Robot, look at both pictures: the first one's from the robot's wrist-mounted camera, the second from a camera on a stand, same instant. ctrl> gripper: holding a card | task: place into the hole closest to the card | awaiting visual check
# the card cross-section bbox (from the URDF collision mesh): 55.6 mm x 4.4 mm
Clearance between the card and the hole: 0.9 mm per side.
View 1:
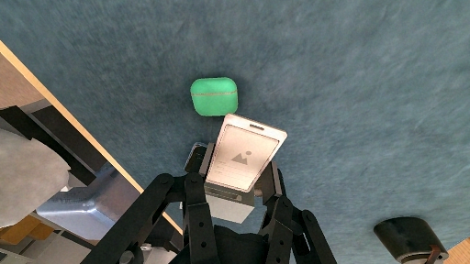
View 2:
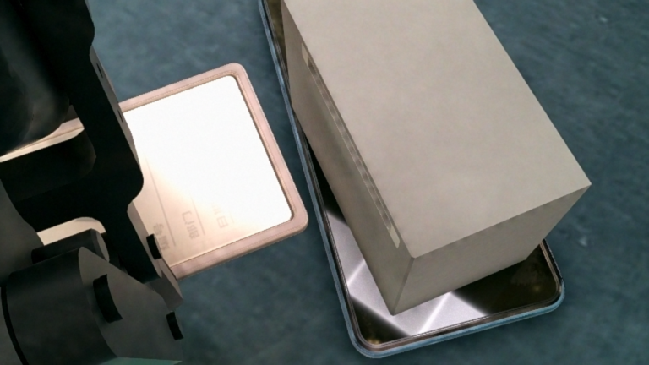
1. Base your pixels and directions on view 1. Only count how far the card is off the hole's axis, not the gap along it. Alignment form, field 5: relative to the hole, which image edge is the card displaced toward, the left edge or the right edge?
Right edge
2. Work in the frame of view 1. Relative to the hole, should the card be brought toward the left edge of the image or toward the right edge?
It should be brought toward the left edge.
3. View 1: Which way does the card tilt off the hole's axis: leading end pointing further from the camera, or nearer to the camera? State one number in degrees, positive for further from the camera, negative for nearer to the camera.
-1
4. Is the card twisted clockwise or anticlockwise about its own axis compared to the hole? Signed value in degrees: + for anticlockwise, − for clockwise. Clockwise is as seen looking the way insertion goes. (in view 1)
+1
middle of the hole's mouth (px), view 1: [216, 192]
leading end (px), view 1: [226, 185]
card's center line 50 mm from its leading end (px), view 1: [240, 157]
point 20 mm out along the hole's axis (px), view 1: [220, 183]
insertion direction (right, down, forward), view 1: [-0.31, 0.76, 0.57]
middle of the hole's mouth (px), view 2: [346, 139]
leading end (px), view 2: [274, 139]
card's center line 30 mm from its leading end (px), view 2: [171, 178]
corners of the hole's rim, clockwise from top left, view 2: [307, 54], [391, 225], [390, 233], [308, 66]
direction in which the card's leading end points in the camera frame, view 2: [0.92, -0.36, 0.13]
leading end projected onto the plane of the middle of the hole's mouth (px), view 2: [335, 116]
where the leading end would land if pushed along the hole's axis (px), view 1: [222, 193]
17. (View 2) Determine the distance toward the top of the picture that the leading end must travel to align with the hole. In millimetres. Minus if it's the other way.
-7
